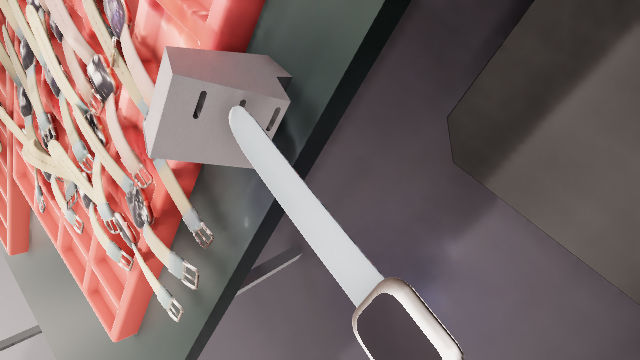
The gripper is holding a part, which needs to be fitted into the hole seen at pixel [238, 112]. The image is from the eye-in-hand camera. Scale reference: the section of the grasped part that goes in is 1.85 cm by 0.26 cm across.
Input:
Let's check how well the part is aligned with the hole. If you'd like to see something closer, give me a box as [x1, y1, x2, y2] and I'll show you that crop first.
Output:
[180, 70, 310, 200]
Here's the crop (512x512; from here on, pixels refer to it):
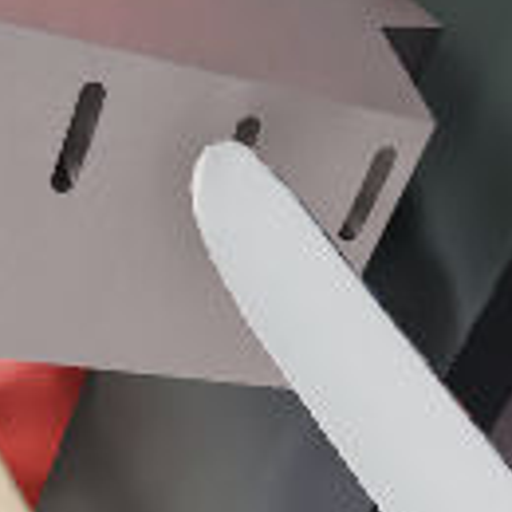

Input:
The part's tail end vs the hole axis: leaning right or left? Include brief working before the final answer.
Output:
Leading end at [203, 163]
50 mm back along its center line: [363, 379]
If it were straight, that would be at [294, 389]
The difference has a component of 67.8 px right
At about 7.73 px/mm, that's 67.8 / 7.73 = 8.8 mm
Its tail end leans asin(8.8 / 50) = 10° that way, so its leading end points left
Answer: right

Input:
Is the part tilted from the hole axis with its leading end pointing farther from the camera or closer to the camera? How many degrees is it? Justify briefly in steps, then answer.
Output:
If it were straight, the part would be seen about 37° from end-on
It's seen about 43° from end-on
Its tail end leans 43 - 37 = 6° farther from the camera, so its leading end points closer to the camera
Answer: 6° closer

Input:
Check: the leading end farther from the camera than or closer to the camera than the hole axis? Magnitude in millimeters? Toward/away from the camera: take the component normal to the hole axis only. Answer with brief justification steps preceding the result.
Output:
Leading end at [203, 163], hole at [232, 168]
Gap along the axis ≈ 6.8 mm
Pushed straight in, it lands at [192, 137]
Its miss has a component of 43.3 px closer to the camera
Scale that way ≈ 5.32 px/mm
Offset = 43.3 / 5.32 = 8.1 mm
Answer: 8.1 mm closer

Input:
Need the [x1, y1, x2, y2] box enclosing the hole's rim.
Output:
[204, 115, 259, 219]

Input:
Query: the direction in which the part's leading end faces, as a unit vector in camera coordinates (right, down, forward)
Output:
[-0.55, -0.67, 0.51]
